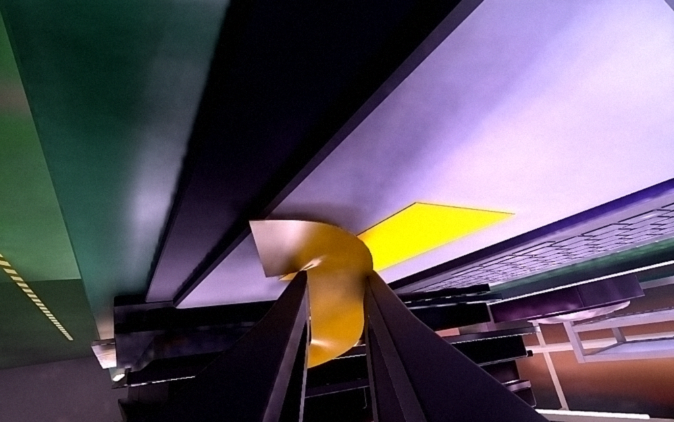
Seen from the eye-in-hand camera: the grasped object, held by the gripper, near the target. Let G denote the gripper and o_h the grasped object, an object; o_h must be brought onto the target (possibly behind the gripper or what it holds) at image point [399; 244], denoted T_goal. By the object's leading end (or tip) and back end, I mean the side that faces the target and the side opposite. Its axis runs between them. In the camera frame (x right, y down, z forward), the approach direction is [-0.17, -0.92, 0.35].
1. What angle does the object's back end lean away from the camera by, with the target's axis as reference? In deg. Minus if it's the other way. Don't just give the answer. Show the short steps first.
If it were straight, the object would be seen about 84° from end-on
It's seen about 65° from end-on
Its back end leans 84 - 65 = 19° closer to the camera, so its leading end points farther from the camera
Answer: -19
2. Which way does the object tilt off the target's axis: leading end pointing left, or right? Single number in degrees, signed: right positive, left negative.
-2
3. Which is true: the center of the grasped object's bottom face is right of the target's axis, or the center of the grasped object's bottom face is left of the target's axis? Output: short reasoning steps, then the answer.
Leading end at (325, 307), target at (399, 244)
Gap along the axis ≈ 17.4 mm
Pushed straight on, it lands at (317, 258)
Its miss has a component of 83.0 px left
Scale that way ≈ 2.76 px/mm
Offset = 83.0 / 2.76 = 30.1 mm
Answer: Left
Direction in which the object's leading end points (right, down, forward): [-0.17, -0.76, 0.63]
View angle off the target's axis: 77 degrees
